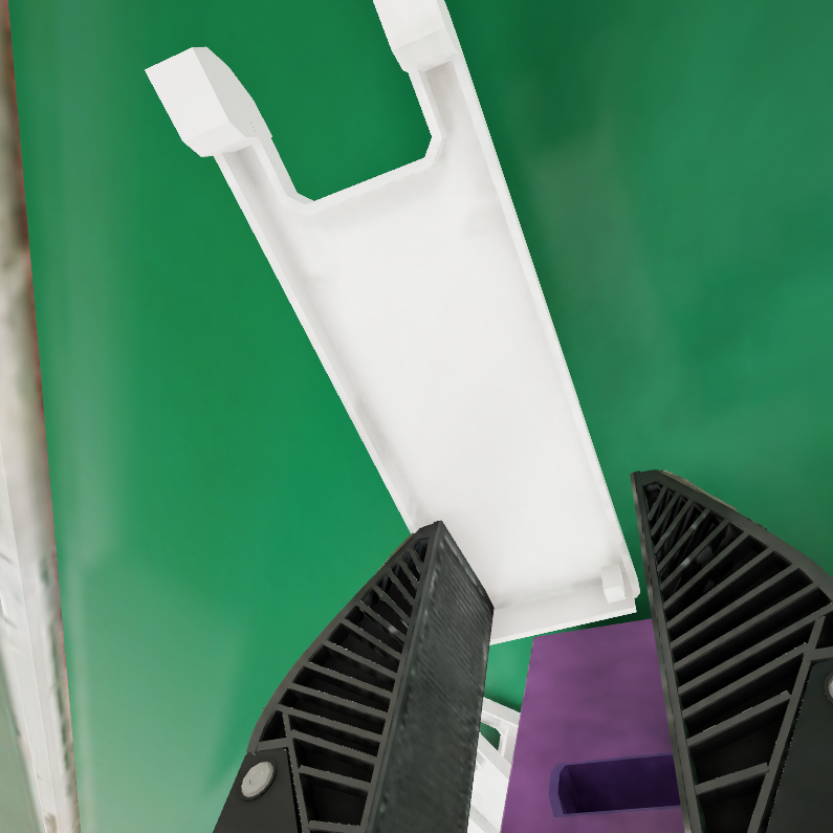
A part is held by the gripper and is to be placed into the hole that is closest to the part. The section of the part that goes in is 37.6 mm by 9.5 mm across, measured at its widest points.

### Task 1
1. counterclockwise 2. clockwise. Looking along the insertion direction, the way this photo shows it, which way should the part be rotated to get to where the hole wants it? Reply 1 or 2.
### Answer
2
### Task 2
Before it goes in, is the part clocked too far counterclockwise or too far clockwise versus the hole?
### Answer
counterclockwise
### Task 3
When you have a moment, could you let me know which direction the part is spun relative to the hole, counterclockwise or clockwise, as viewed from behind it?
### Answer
Counterclockwise
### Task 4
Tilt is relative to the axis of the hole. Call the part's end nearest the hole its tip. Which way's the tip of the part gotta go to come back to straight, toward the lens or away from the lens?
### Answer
Toward
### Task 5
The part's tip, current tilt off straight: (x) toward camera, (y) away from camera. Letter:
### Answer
y
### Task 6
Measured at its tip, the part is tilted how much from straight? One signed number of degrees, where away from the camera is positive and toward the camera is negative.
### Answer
+3.4°
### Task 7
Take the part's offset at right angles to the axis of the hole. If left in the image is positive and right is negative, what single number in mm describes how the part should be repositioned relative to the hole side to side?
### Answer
-7 mm
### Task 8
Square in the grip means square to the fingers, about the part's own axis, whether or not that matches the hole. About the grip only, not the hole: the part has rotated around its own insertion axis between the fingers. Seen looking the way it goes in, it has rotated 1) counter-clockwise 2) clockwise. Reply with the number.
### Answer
1
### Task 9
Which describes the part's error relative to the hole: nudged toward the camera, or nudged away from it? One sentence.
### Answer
It's nudged away from the camera.
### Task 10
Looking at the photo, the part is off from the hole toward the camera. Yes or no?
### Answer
No
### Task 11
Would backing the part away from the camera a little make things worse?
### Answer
Yes
